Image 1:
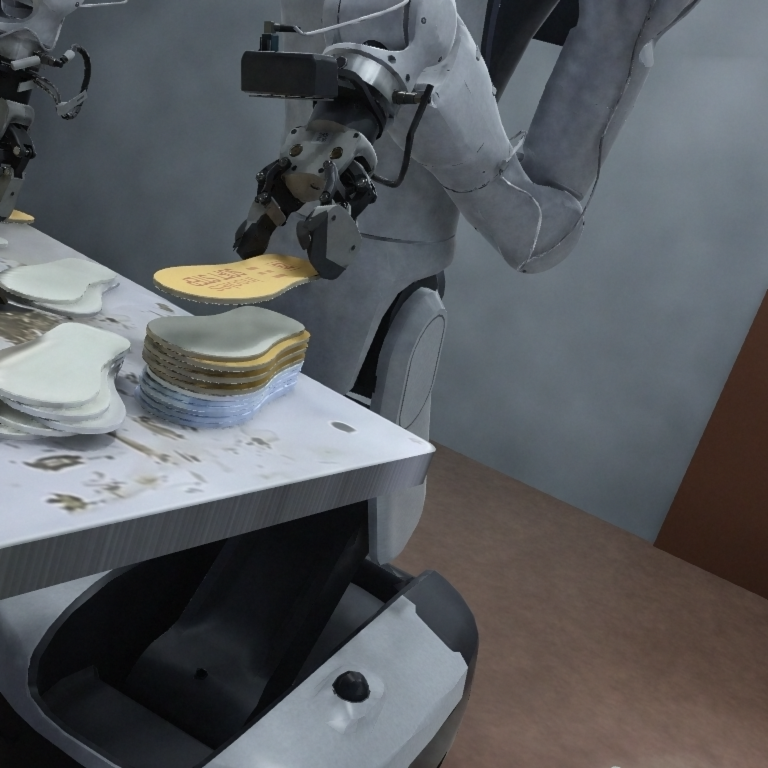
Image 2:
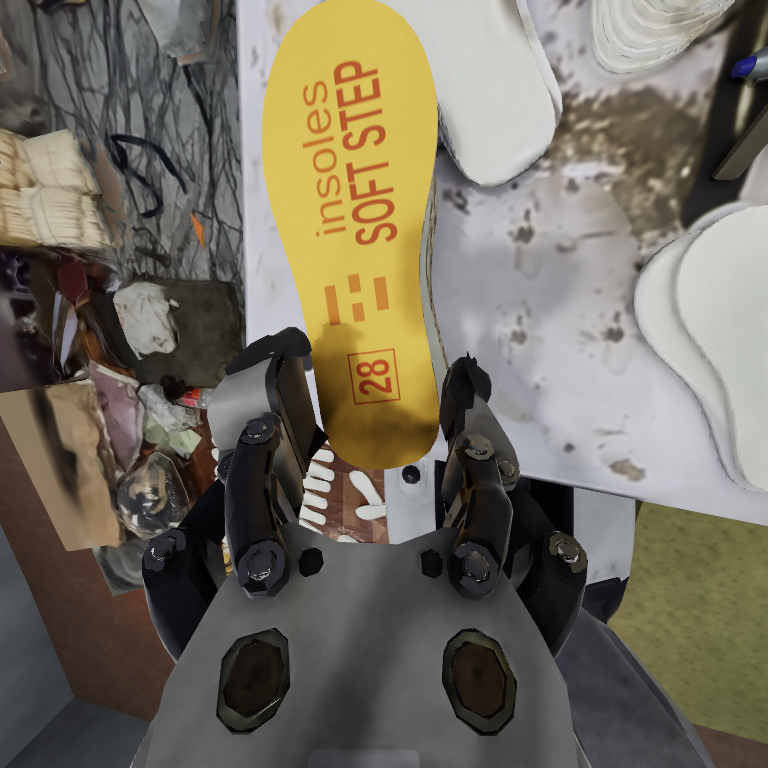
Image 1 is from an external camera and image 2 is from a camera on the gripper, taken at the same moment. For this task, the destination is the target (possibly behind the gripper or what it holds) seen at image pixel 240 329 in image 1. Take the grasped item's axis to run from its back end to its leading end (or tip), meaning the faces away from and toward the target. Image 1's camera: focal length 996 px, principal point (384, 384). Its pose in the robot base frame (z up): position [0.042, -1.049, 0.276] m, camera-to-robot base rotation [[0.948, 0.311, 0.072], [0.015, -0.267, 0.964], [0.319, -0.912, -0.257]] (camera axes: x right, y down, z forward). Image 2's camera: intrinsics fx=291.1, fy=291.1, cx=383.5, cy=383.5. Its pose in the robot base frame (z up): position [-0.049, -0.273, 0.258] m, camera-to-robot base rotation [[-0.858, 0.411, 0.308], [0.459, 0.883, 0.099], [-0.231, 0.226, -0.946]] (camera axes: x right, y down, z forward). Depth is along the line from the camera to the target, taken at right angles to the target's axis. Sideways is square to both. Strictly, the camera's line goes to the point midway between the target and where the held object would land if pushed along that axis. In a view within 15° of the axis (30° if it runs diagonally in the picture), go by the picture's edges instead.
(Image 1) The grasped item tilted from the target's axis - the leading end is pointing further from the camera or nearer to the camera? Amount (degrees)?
2 degrees further
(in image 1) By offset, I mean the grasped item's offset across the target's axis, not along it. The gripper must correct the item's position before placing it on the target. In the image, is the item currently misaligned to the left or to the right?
To the left
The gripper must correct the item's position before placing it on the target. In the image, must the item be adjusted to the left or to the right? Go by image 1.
To the right
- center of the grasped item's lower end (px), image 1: (253, 280)
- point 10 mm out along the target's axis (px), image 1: (243, 317)
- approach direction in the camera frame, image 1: [-0.32, 0.91, 0.26]
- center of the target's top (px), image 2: (374, 273)
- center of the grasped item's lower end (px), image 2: (353, 260)
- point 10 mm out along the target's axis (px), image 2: (370, 271)
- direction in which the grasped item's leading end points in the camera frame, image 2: [0.14, -0.14, 0.98]
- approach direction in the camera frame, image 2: [0.23, -0.23, 0.95]
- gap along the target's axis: 3.90 cm
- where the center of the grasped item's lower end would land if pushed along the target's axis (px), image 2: (375, 272)
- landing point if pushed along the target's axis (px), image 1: (238, 329)
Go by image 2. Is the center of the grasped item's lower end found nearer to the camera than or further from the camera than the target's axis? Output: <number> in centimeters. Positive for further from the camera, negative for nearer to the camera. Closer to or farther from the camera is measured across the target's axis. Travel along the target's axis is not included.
-0.03
